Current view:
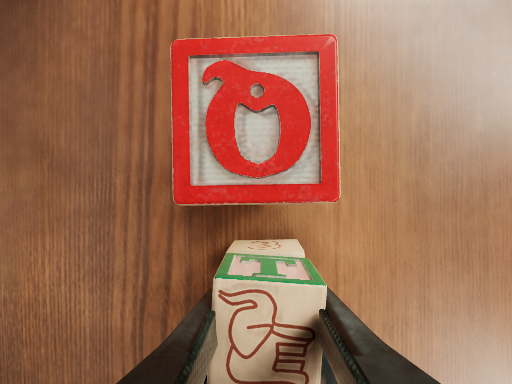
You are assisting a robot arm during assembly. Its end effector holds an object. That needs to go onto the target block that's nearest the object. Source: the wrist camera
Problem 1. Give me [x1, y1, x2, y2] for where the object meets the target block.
[160, 200, 340, 380]
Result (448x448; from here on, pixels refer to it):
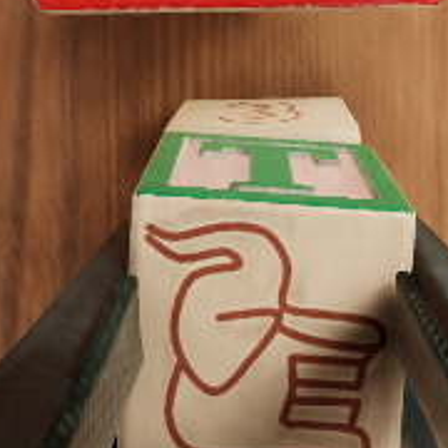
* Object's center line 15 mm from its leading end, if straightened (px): (259, 283)
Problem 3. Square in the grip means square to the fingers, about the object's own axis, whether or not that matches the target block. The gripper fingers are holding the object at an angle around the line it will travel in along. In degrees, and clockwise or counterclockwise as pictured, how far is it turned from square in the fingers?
6 degrees, clockwise
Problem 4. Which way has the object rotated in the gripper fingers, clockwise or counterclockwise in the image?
Clockwise
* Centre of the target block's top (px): (263, 228)
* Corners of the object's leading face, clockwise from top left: (164, 129), (371, 143), (357, 353), (150, 338)
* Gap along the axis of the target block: 6.0 mm
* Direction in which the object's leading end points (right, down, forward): [0.01, -0.02, 1.00]
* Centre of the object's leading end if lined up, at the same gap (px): (263, 242)
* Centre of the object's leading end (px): (260, 241)
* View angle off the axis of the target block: 18°
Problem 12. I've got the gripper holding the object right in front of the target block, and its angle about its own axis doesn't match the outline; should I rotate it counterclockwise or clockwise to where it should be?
Rotate it 5° counterclockwise.
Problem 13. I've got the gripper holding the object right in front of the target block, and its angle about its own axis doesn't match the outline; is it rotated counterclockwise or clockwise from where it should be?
It's rotated 5° clockwise from where it should be.
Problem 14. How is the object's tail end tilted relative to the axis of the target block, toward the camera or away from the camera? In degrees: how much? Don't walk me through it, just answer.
1° away
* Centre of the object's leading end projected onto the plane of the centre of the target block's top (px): (261, 227)
